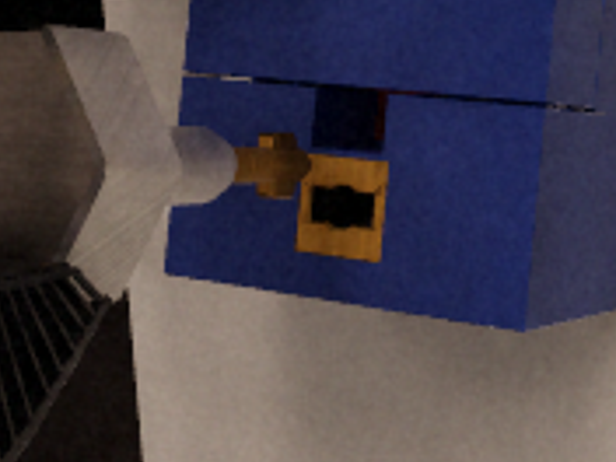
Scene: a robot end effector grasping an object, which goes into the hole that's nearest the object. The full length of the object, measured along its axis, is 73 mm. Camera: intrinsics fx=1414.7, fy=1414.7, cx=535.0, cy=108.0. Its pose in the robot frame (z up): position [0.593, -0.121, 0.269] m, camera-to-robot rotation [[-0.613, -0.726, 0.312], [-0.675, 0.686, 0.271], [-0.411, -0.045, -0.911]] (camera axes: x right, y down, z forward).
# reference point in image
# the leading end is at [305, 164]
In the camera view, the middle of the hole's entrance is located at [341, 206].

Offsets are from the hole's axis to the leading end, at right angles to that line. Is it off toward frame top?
Yes

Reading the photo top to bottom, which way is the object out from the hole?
Toward the top

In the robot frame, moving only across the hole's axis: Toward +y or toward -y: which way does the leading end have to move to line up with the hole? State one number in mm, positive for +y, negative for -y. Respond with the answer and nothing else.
3.9

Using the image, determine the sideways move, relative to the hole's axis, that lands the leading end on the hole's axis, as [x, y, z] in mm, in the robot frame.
[-6.6, 3.9, 0.0]

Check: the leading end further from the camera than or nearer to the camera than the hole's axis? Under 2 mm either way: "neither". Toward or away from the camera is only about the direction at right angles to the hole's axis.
neither

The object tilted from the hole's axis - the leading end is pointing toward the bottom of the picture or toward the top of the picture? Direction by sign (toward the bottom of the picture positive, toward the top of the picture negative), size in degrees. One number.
-1

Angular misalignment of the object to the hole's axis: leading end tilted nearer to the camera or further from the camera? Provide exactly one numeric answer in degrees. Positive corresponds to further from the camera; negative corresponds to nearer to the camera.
-1

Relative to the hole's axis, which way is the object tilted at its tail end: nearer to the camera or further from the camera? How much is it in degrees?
1° further

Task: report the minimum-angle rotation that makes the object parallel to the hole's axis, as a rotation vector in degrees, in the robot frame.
[1, 0, 0]

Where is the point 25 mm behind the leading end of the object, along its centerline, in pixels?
[214, 165]

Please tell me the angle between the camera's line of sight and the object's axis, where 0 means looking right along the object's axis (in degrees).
34

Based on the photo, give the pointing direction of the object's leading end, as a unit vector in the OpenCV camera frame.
[0.42, 0.03, 0.91]

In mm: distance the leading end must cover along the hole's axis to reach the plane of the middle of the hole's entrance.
9.3 mm

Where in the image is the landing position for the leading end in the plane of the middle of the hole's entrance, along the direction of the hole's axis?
[334, 165]
